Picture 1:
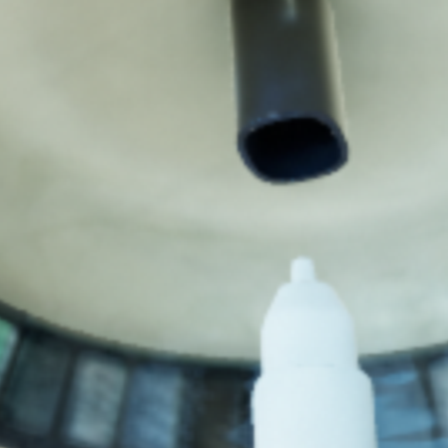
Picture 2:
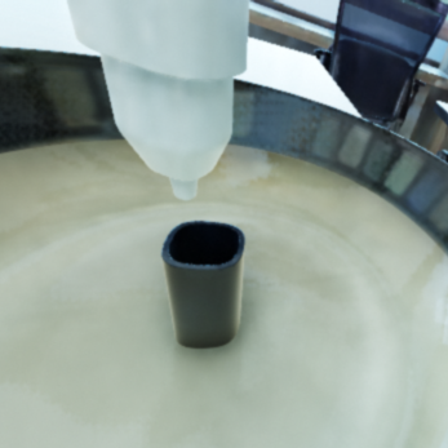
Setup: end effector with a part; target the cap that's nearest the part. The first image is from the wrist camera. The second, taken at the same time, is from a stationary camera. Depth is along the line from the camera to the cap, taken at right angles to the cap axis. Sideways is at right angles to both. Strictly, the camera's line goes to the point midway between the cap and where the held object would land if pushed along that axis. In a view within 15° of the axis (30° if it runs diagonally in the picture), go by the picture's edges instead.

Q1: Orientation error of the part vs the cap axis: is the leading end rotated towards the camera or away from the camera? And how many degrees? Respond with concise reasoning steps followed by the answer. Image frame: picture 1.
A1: If it were straight, the part would be seen about 54° from end-on
It's seen about 55° from end-on
Its tail end leans 55 - 54 = 1° away from the camera, so its leading end points towards the camera
So: towards, 1 degree
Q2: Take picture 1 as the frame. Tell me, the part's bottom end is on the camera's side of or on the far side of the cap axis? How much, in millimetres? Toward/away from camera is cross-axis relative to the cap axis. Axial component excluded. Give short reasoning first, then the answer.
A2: Picture 1: leading end at (302, 260), cap at (293, 149)
Picture 2: leading end at (185, 197), cap at (206, 243)
Let g be the gap along the axis, d the offset away from picture 1's camera, and s the offset to the right in picture 1
s ≈ -0.1 mm
In picture 1 it looks 18.3 mm out along the axis: 0.76 g + 0.65 d = 18.3
In picture 2 it looks 9.1 mm out along the axis: 0.73 g - 0.61 d - 0.31 s = 9.1
Solving: g = 18.2 mm, d = 6.9 mm
So: far side, 6.9 mm
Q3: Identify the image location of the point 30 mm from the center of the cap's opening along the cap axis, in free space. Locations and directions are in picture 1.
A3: (305, 296)
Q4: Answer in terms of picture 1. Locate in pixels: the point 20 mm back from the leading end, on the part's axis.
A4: (309, 365)
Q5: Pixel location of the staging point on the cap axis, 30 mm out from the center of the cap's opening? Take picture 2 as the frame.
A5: (202, 128)
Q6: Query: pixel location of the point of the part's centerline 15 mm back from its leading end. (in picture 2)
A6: (179, 123)
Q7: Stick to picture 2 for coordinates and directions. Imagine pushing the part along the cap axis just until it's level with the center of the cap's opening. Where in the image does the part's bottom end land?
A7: (191, 262)
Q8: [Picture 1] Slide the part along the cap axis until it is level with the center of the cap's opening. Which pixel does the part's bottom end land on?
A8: (294, 175)
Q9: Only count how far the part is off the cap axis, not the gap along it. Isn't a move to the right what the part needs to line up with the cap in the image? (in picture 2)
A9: Yes
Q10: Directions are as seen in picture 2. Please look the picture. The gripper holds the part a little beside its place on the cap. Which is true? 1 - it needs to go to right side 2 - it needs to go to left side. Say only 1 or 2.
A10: 1
